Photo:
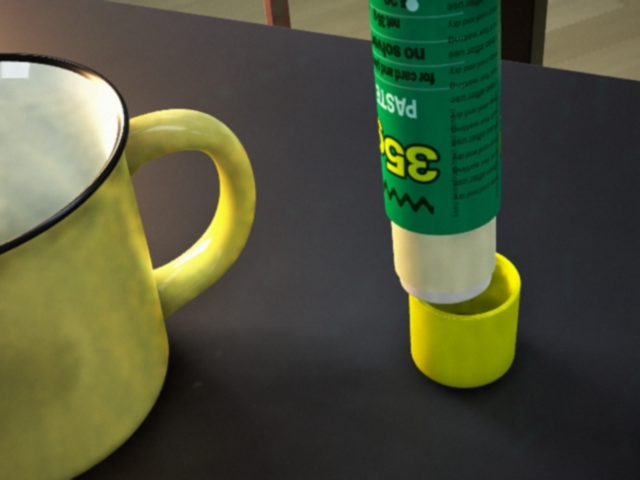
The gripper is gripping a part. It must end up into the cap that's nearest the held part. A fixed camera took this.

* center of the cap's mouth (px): (464,280)
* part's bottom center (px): (445,277)
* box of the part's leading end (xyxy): [400, 252, 491, 305]
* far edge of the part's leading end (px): (446,252)
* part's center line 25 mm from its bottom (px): (442,199)
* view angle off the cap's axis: 48 degrees
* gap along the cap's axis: 3.7 mm
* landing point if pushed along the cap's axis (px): (445,287)
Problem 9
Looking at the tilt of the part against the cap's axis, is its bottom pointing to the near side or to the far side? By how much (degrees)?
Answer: 6 degrees to the near side
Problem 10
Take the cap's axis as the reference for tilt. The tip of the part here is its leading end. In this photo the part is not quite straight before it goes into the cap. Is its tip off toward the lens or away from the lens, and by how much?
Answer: Toward the lens, 6°
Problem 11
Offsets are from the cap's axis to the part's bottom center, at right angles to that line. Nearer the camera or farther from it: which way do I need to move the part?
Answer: Farther from it.
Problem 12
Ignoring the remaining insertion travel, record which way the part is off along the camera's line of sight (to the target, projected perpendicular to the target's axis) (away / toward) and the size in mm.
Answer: Toward, 3.2 mm
